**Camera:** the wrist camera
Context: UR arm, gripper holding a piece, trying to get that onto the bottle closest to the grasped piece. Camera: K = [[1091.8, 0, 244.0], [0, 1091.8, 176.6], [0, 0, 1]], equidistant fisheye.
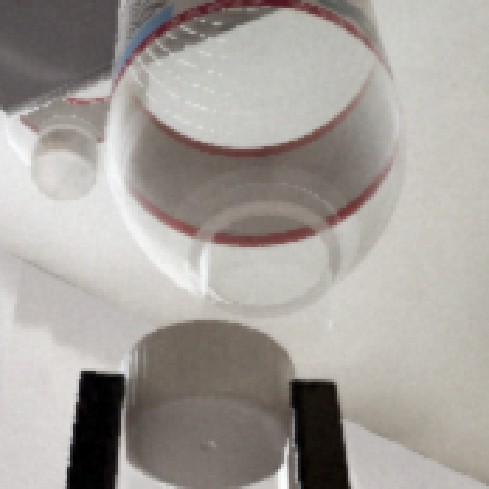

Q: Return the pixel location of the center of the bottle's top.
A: (264, 265)
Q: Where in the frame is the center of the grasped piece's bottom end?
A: (207, 380)
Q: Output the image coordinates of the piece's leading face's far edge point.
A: (212, 433)
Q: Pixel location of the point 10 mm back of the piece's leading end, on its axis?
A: (207, 431)
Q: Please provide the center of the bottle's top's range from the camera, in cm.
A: 20.3 cm
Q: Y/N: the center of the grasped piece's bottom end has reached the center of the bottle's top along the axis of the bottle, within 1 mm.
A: no
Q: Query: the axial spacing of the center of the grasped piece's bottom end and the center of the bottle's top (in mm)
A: 36.7 mm
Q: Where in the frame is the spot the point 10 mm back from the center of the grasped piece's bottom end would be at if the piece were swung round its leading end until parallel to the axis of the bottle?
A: (208, 429)
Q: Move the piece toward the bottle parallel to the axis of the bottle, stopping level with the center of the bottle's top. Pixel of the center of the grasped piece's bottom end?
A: (204, 229)
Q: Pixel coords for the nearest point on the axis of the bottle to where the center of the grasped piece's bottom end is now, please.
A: (276, 416)
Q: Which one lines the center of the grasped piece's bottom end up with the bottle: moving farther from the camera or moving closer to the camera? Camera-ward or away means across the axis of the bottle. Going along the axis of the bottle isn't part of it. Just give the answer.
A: farther
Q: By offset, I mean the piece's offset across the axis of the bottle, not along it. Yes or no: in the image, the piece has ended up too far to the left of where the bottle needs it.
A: Yes
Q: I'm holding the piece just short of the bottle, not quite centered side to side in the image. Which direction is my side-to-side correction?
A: Rightward.
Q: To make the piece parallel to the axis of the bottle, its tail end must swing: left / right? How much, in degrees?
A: right, 1°
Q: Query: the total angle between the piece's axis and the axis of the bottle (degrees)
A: 3°
